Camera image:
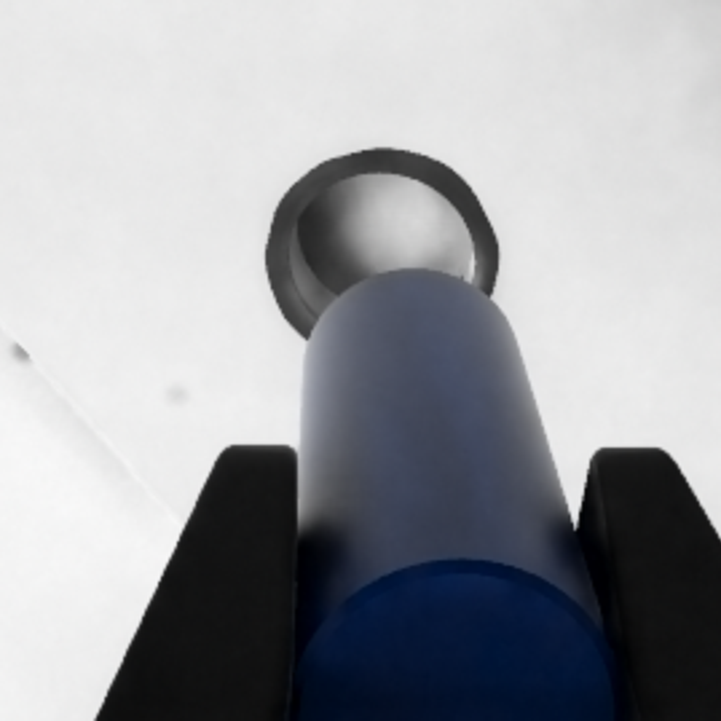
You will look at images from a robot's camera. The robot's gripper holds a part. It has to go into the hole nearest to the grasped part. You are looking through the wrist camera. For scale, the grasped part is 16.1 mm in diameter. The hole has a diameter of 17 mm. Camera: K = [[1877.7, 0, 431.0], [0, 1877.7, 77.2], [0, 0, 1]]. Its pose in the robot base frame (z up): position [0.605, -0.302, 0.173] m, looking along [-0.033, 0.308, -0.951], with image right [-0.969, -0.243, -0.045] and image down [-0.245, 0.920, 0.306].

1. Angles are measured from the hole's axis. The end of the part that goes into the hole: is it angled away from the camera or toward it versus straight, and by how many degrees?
Away from the camera, 8°

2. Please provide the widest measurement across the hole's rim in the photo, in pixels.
187 px

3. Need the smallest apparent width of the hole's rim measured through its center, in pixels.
171 px

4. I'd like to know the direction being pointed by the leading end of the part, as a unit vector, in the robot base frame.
[0.06, 0.15, -0.99]

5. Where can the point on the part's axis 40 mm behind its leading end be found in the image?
[444, 629]

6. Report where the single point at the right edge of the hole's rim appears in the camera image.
[474, 274]

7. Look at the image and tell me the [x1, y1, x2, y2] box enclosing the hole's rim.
[288, 174, 473, 344]

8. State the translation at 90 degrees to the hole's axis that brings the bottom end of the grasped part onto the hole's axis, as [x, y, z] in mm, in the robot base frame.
[3.1, 6.7, 0.0]

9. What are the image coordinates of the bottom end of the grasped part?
[412, 372]

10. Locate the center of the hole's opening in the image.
[381, 260]

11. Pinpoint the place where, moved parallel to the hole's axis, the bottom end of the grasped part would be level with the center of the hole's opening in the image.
[432, 202]

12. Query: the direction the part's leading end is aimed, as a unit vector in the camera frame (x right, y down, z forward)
[-0.05, -0.18, 0.98]

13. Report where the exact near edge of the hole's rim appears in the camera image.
[394, 173]

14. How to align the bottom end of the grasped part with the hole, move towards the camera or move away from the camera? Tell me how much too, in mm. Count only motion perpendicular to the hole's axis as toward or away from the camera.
away, 6 mm

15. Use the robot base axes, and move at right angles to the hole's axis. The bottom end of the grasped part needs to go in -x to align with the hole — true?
no

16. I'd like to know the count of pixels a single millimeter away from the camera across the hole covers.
10.0

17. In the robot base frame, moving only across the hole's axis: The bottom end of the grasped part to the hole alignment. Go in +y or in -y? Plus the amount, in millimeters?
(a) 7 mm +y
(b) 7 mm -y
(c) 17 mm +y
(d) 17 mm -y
a

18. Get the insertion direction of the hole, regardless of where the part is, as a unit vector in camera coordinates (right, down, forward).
[0.05, -0.31, 0.95]

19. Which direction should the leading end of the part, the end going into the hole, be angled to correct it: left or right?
right

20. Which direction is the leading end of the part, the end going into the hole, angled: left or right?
left

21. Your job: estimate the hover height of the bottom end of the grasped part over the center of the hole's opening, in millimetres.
34 mm
